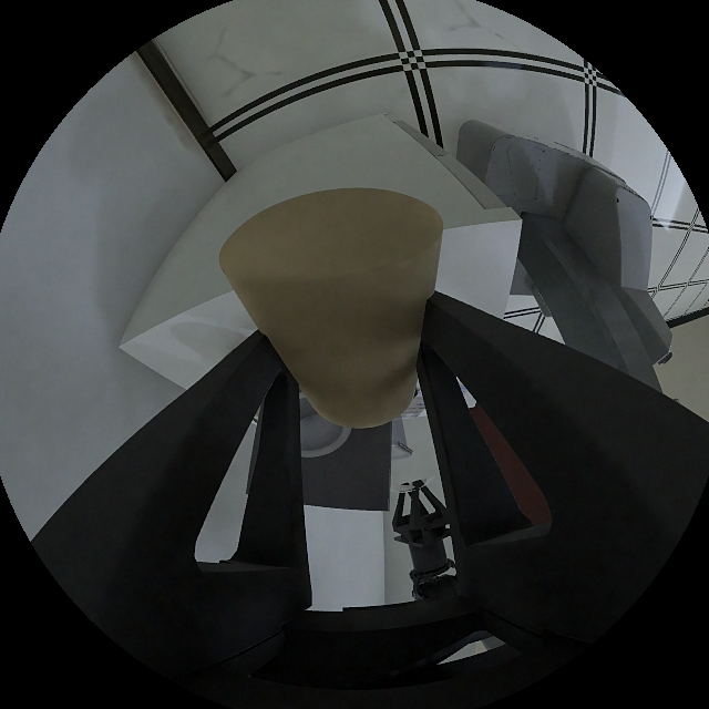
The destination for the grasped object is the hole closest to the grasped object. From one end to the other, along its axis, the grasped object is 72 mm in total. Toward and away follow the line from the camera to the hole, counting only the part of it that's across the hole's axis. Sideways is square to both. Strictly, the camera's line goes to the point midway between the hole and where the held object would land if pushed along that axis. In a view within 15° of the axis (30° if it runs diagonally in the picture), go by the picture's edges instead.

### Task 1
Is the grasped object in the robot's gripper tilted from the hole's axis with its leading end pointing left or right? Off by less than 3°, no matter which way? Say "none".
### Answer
none

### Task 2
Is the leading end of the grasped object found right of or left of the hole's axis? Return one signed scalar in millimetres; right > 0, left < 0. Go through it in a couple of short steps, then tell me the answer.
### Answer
Leading end at [361, 388], hole at [308, 423]
Gap along the axis ≈ 58.6 mm
Pushed straight in, it lands at [367, 426]
Its miss has a component of 49.8 px right
Scale that way ≈ 1.62 px/mm
Offset = 49.8 / 1.62 = 30.7 mm
Answer: 30.7

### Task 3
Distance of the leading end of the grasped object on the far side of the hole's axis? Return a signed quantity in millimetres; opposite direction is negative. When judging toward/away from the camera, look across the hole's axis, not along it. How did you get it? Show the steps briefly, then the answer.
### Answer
Leading end at [361, 388], hole at [308, 423]
Gap along the axis ≈ 58.6 mm
Pushed straight in, it lands at [367, 426]
Its miss has a component of 31.5 px closer to the camera
Scale that way ≈ 1.54 px/mm
Offset = 31.5 / 1.54 = 20.5 mm
Answer: -20.5
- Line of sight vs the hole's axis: 22°
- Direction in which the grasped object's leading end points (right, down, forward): [0.11, 0.53, 0.84]
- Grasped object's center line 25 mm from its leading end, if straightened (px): [356, 356]
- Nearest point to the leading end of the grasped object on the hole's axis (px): [275, 384]
